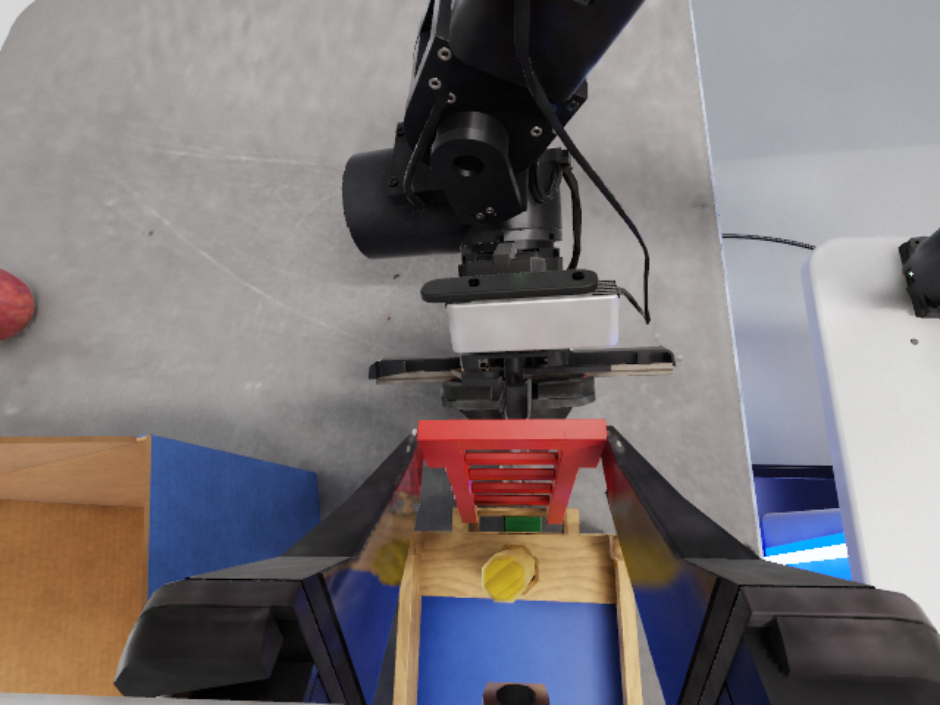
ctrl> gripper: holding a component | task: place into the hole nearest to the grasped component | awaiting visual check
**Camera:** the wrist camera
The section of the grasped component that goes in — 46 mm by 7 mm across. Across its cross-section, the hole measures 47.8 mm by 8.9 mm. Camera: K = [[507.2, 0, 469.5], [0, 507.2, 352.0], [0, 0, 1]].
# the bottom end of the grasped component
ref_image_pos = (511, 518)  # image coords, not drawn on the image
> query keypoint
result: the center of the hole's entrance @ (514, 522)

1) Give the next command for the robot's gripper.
Swing the component's rear end 5 deg left and 14 deg down in the image, pivoting on its leading end. Move the component 1.7 mm down in the image. Then push it straight in.
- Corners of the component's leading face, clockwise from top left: (465, 513), (558, 513), (558, 524), (465, 523)
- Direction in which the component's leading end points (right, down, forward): [0.07, 0.55, 0.84]
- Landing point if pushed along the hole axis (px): (513, 519)
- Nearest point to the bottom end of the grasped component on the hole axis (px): (512, 522)
